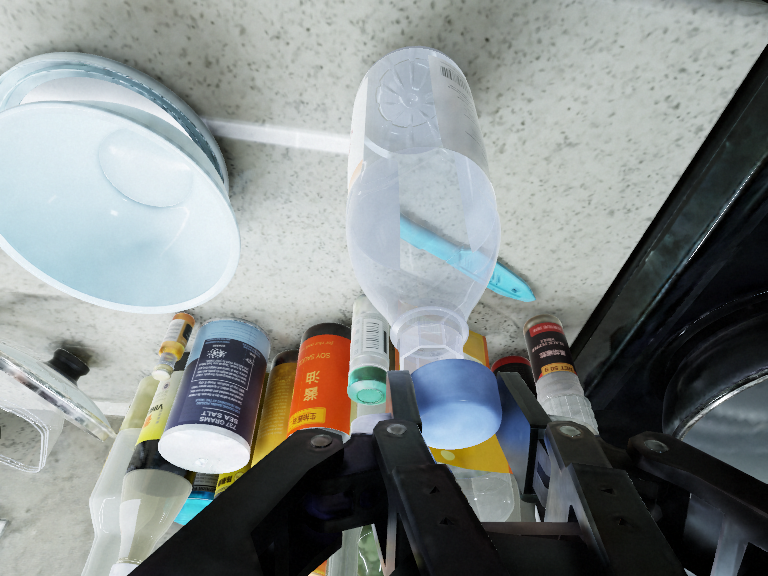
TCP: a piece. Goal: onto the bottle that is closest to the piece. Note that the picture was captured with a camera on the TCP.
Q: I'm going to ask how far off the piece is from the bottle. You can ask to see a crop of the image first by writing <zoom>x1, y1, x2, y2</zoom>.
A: <zoom>380, 230, 610, 460</zoom>
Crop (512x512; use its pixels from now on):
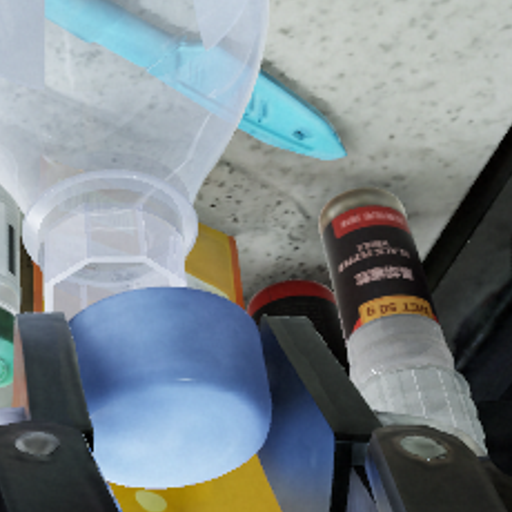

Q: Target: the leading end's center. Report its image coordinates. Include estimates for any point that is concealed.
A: (155, 351)

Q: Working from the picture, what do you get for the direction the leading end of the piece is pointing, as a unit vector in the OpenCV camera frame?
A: [-0.02, -0.68, 0.73]

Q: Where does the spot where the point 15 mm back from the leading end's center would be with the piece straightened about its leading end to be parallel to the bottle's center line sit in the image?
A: (163, 438)

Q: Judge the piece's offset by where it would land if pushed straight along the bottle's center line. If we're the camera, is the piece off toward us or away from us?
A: toward us

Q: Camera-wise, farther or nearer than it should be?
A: Nearer

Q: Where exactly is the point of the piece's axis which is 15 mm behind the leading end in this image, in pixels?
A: (167, 436)

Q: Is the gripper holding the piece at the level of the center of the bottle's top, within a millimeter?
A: No

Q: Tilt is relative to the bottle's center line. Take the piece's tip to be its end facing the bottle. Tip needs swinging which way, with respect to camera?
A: Toward the camera.

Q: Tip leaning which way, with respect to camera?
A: Away from the camera.

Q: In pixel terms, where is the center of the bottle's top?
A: (114, 300)

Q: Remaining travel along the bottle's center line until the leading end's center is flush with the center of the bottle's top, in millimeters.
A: 22.1 mm

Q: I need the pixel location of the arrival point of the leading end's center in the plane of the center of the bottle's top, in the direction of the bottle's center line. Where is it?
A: (143, 240)
